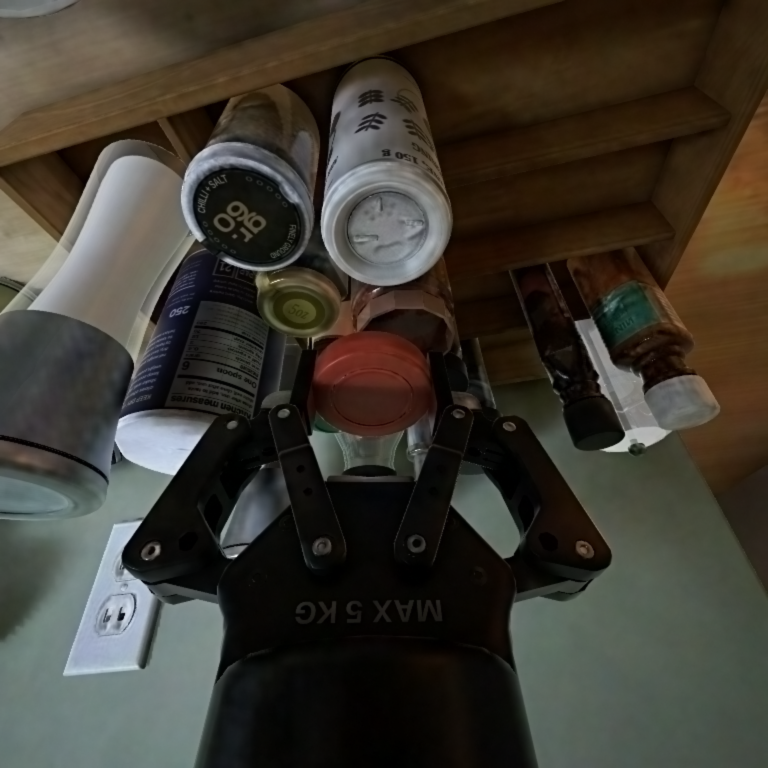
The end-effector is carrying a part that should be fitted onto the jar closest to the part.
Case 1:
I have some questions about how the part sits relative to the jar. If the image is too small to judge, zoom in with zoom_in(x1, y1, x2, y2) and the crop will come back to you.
zoom_in(220, 230, 530, 540)
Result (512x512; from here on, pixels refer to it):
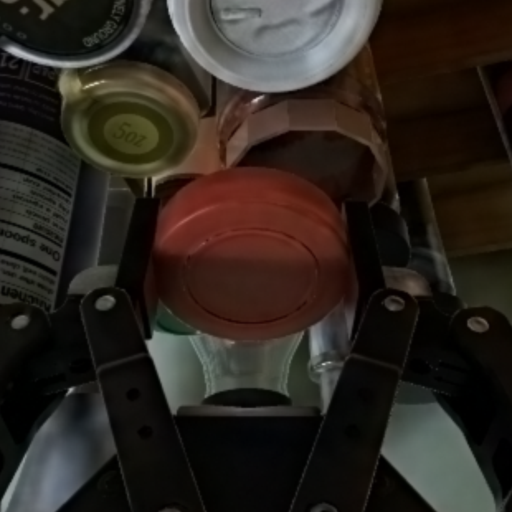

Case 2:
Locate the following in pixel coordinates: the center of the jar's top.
(305, 185)

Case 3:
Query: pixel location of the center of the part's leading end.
(250, 243)

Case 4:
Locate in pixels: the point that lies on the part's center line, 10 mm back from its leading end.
(251, 268)

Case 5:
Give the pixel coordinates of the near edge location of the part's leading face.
(242, 165)

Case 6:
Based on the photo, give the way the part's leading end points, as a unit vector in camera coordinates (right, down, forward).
[-0.03, -0.69, 0.73]

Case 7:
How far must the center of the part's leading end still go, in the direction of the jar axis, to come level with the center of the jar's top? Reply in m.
0.0177 m

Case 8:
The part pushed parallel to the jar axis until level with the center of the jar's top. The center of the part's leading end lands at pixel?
(249, 197)

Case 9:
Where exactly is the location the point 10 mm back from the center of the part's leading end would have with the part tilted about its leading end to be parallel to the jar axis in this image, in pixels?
(251, 272)

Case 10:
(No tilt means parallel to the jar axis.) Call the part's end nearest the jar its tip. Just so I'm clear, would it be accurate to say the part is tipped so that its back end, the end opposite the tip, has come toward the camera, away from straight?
Yes

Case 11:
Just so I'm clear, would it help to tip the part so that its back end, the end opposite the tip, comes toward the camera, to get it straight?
No

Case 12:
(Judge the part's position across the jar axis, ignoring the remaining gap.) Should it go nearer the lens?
Yes

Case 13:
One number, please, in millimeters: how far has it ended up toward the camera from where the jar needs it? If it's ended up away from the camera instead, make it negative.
-4.1 mm
